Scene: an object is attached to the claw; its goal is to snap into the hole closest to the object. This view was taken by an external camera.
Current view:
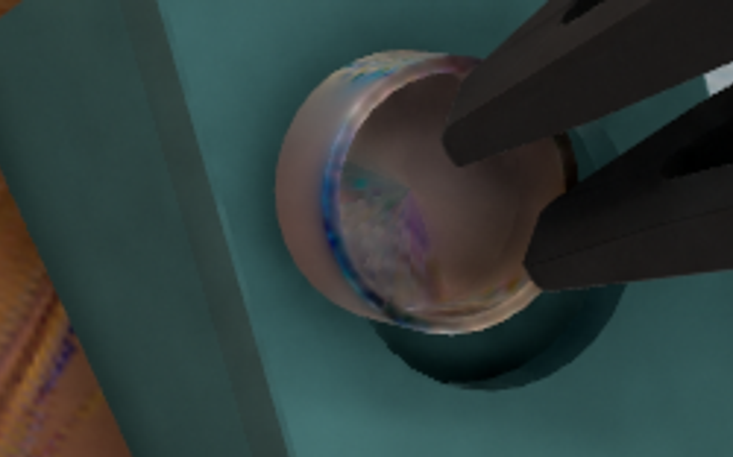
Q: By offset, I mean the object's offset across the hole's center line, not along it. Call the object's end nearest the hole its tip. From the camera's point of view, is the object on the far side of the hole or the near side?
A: The near side

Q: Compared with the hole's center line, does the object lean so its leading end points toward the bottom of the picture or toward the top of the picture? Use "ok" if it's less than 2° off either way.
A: ok
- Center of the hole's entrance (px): [494, 233]
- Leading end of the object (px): [401, 186]
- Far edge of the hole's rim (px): [633, 258]
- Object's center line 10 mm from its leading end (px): [442, 193]
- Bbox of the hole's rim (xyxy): [348, 75, 635, 390]
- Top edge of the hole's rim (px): [521, 76]
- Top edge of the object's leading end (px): [425, 52]
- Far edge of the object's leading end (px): [523, 208]
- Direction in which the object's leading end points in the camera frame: [-0.41, -0.13, 0.90]
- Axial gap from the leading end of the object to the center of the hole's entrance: 0.55 cm
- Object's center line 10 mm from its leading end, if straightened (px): [443, 193]
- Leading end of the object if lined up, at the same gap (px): [516, 237]
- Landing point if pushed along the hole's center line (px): [380, 182]
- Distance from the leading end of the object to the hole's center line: 1.36 cm
